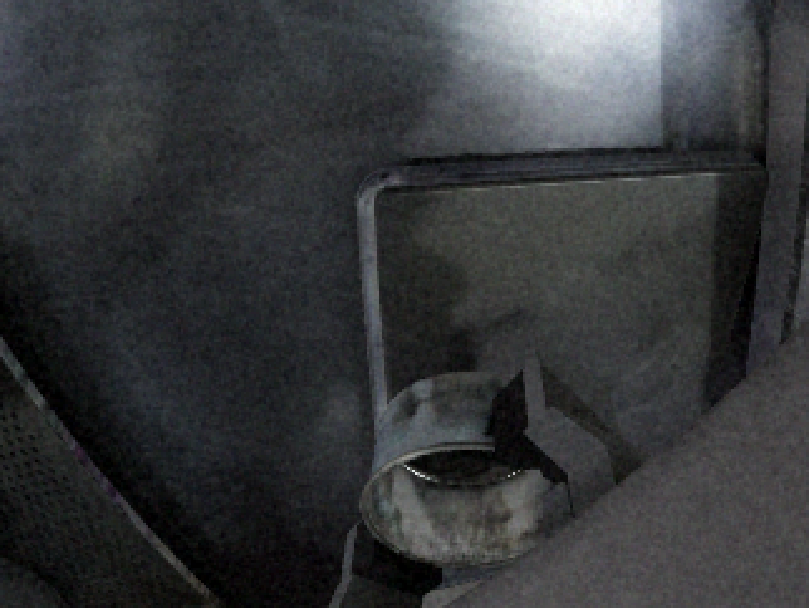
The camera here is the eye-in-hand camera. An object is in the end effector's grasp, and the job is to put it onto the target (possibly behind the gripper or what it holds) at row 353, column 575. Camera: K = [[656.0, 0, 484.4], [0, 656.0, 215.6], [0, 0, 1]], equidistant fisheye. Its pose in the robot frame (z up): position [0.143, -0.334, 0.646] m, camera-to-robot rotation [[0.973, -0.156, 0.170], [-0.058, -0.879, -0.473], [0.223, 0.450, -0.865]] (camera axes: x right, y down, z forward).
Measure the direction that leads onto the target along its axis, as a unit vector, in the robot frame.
[0.00, 0.00, -1.00]

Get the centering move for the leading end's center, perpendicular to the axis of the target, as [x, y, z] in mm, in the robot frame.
[33.9, -3.4, 0.0]

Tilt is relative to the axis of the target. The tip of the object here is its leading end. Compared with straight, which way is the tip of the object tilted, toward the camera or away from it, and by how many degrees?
Away from the camera, 4°

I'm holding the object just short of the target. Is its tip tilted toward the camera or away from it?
Away from the camera.

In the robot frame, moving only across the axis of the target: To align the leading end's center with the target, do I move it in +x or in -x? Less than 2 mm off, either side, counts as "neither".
+x

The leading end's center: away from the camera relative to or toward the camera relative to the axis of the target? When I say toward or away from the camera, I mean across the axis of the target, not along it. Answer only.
Toward

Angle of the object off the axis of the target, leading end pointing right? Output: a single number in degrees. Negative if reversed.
10

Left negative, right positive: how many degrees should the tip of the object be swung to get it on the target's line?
-10°

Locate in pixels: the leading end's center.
x=466, y=431

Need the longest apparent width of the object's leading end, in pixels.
172 px

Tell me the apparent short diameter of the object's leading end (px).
117 px

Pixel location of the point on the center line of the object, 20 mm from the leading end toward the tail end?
x=467, y=500

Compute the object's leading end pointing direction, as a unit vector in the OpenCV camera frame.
[-0.03, -0.46, 0.89]

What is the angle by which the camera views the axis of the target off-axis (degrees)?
44°

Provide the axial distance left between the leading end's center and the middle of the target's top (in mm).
22.5 mm

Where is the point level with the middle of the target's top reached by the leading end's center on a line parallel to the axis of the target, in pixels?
x=448, y=368
